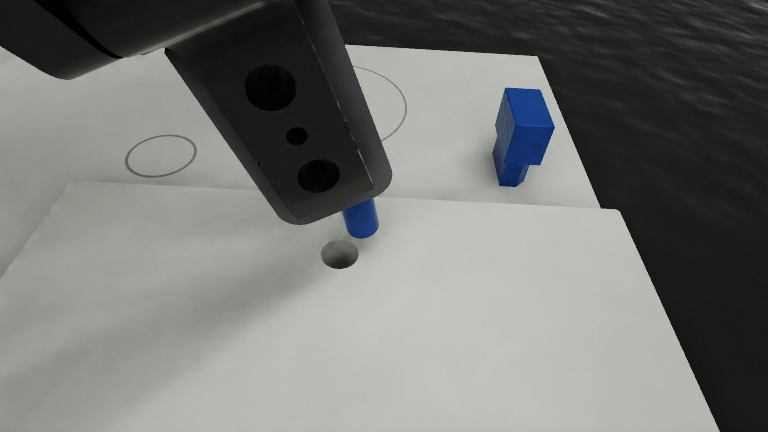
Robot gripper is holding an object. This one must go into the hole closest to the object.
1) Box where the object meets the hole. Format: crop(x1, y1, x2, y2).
crop(290, 170, 420, 300)
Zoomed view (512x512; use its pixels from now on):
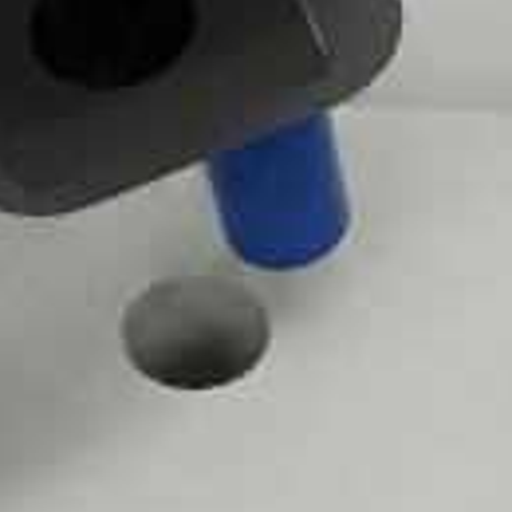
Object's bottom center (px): (288, 223)
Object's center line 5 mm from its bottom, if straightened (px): (289, 166)
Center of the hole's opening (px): (196, 327)
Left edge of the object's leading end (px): (224, 230)
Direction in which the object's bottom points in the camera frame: [0.12, 0.63, 0.77]
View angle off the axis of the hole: 39 deg
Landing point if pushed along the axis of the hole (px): (286, 279)
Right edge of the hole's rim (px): (268, 327)
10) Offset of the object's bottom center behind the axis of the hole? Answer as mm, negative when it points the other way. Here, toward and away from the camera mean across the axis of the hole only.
+3.8
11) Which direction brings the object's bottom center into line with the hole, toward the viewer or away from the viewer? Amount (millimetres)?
3.8 mm toward
